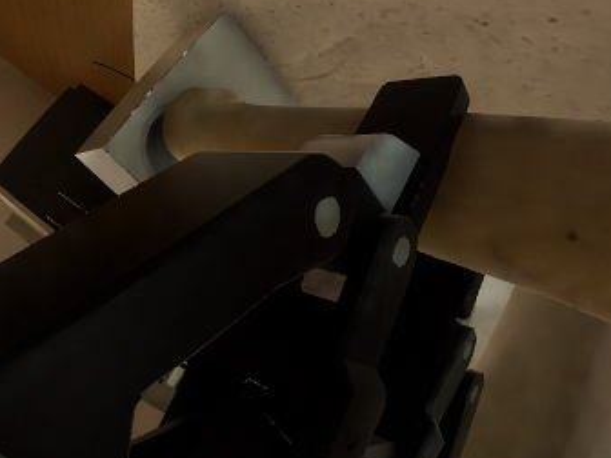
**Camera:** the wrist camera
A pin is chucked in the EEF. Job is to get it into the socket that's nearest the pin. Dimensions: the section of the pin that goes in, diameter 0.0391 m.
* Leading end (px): (197,125)
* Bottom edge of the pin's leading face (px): (201,163)
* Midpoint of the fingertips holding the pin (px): (453,143)
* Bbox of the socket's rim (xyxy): [146, 107, 215, 188]
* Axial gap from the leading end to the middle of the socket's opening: 5.8 mm
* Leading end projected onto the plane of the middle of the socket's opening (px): (191,126)

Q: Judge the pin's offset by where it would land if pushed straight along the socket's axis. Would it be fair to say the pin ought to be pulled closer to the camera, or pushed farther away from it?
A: pulled

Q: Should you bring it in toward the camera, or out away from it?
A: In toward the camera

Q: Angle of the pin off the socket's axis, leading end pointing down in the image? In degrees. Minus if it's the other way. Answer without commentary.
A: -11.2

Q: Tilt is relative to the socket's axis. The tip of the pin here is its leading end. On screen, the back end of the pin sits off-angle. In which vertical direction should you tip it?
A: Up

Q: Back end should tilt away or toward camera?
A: away

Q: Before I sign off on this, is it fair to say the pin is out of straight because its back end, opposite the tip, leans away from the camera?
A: No

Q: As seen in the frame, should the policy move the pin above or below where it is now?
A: Below

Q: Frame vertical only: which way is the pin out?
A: Toward the top
